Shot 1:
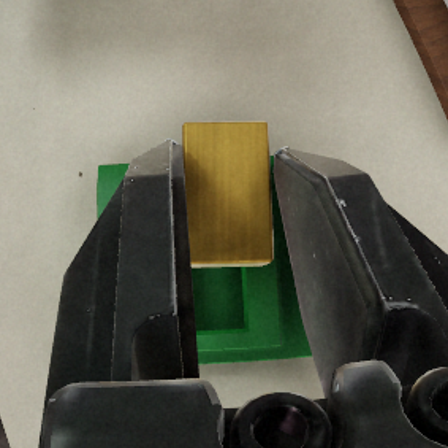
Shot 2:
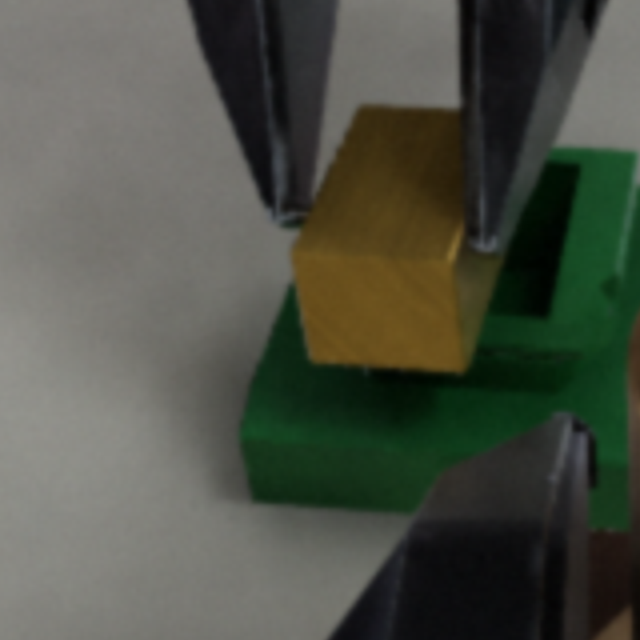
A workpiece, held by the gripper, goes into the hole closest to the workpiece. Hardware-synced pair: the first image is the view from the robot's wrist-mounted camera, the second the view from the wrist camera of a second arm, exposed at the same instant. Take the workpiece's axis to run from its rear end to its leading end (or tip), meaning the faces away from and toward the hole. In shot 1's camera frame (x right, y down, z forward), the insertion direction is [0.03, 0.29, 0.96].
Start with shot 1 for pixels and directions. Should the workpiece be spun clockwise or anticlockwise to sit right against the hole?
anticlockwise
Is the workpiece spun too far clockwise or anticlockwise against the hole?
clockwise
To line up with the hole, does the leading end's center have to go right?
no
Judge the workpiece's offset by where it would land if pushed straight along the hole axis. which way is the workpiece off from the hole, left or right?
right
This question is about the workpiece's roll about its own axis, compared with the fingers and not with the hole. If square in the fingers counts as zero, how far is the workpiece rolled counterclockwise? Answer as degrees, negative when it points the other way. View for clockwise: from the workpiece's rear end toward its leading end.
-2.6
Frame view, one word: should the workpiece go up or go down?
down
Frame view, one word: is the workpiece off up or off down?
up
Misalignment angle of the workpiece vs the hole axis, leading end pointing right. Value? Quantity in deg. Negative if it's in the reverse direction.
-1.6
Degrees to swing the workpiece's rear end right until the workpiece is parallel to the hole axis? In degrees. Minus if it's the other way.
-1.6
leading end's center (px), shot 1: x=223, y=202
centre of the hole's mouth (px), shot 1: x=202, y=267
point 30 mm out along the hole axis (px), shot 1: x=199, y=256
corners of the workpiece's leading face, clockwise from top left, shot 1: x=183, y=140, x=260, y=139, x=265, y=266, x=184, y=267
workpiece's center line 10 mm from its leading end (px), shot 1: x=226, y=194
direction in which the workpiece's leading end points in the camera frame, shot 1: [0.00, 0.27, 0.96]
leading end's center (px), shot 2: x=417, y=290
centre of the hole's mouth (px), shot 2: x=486, y=232
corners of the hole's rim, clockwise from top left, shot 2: x=430, y=154, x=583, y=162, x=549, y=319, x=379, y=309
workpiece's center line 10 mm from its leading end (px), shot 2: x=406, y=210
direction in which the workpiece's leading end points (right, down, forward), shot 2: [0.04, 0.76, 0.65]
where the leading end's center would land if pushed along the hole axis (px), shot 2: x=419, y=304
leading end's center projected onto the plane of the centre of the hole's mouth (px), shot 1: x=223, y=203
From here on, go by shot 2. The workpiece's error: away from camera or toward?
Toward the camera.
